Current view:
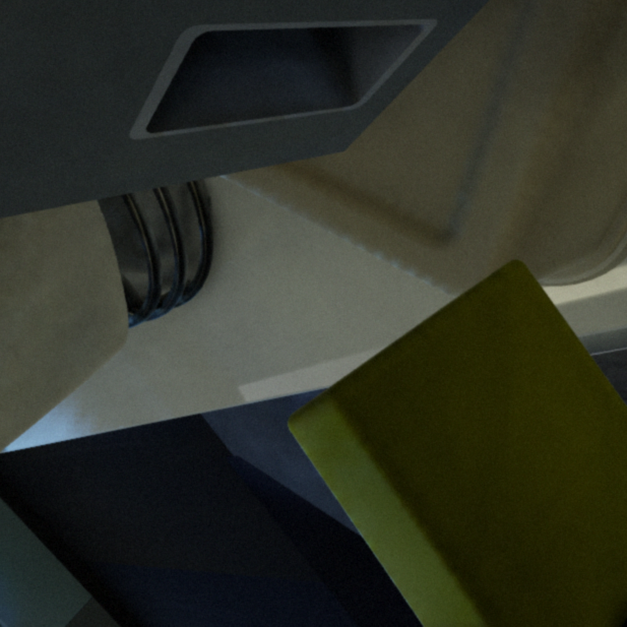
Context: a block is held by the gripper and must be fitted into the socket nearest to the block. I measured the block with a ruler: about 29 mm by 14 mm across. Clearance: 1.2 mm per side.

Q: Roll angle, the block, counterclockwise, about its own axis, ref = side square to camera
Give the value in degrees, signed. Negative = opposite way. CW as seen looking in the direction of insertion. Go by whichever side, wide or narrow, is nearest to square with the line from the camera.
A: -34

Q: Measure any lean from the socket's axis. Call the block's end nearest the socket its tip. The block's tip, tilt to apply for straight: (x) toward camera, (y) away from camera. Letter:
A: y

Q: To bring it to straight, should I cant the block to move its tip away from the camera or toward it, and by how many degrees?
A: Tip away from the camera, 3°

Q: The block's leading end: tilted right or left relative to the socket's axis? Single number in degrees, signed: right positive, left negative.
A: -7

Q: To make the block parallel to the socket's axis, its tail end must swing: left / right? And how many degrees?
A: 7 degrees left

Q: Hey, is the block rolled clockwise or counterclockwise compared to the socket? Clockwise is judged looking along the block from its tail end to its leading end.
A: counterclockwise

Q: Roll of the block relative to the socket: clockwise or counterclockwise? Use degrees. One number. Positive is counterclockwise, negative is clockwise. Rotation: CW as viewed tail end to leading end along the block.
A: +8

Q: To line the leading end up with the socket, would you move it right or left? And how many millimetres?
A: 2.3 mm right

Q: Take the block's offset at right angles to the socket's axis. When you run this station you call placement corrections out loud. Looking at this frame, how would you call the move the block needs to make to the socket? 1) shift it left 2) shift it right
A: 2
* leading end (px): [404, 334]
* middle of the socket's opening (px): [293, 76]
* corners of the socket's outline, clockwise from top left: [198, 31], [428, 24], [355, 105], [142, 134]
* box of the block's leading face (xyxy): [279, 251, 522, 422]
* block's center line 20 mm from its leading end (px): [513, 489]
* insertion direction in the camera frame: [-0.46, -0.88, 0.11]

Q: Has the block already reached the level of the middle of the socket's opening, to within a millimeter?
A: no
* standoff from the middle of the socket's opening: 31.3 mm
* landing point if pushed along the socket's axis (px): [275, 86]
